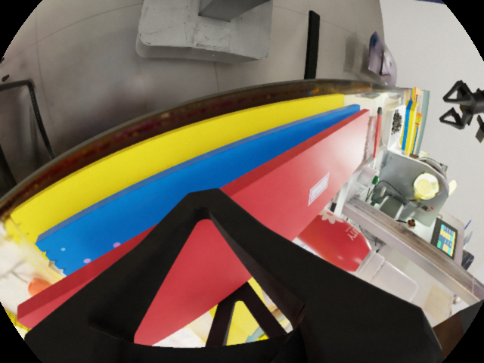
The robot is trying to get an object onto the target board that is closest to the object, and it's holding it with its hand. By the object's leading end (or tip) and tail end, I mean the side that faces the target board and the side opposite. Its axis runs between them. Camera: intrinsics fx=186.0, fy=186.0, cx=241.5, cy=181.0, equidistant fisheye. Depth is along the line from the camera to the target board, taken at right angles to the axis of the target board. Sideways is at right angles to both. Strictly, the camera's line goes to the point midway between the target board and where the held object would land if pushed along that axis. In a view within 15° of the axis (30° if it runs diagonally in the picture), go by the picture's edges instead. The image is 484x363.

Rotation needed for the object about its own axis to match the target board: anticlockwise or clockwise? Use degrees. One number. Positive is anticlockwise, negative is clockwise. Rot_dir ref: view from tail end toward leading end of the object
1

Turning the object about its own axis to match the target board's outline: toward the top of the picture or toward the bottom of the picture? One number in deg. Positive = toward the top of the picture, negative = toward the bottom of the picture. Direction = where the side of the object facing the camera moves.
-1

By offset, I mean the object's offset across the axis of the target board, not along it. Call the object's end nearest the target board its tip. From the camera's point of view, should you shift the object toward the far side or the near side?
The near side

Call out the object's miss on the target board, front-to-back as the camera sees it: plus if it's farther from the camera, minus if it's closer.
+3.1 mm

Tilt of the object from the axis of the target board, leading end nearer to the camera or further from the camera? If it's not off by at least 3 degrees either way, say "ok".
Nearer

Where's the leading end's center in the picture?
(290, 197)

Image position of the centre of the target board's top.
(261, 184)

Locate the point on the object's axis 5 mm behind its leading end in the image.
(296, 200)

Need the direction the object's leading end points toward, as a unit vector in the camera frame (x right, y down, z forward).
[-0.65, -0.36, 0.67]

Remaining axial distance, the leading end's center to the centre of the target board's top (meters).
0.0274 m

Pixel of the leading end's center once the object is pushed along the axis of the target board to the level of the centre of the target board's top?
(265, 181)

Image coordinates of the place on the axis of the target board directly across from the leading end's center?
(285, 200)

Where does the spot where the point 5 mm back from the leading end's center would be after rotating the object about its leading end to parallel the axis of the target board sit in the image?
(295, 201)
